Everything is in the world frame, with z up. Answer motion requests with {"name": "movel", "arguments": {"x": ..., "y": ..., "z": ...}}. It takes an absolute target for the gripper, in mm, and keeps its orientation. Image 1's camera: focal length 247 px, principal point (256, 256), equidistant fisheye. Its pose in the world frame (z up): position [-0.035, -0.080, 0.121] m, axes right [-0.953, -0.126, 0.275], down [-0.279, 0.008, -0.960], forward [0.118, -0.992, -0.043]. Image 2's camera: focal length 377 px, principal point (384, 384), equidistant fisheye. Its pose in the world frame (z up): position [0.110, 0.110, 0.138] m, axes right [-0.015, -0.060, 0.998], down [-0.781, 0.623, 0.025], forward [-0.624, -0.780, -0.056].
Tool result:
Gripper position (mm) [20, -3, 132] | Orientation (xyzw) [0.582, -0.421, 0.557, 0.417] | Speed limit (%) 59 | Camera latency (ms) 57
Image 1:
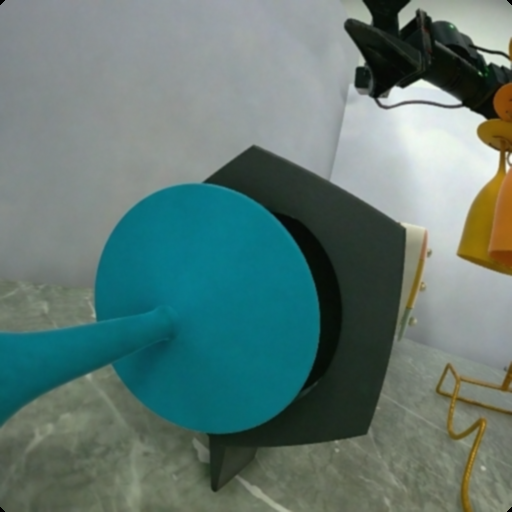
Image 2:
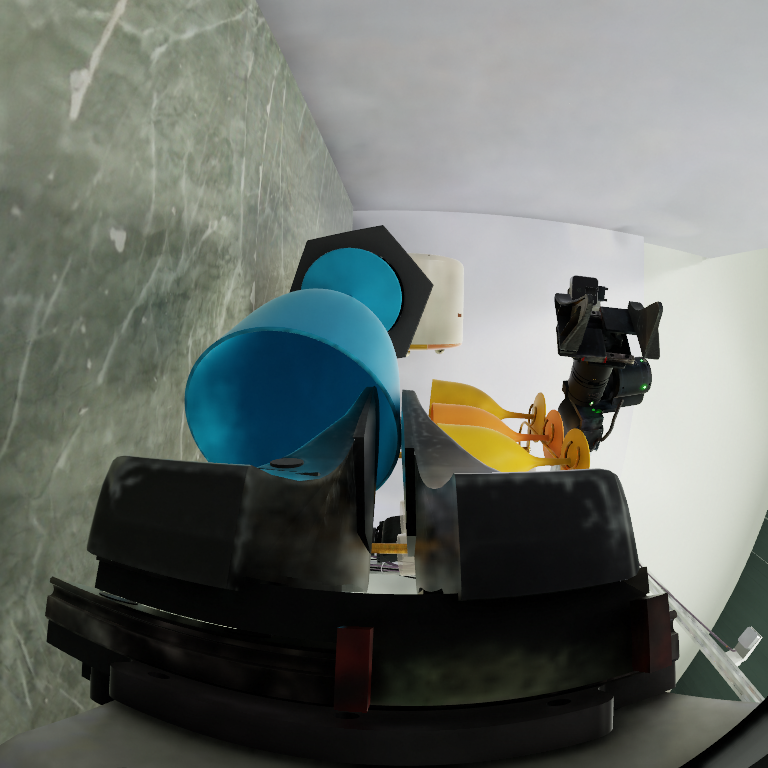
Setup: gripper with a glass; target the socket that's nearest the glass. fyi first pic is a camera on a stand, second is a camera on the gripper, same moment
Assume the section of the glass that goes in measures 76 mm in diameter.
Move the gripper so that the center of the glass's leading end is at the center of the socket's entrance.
{"name": "movel", "arguments": {"x": 10, "y": -23, "z": 133}}
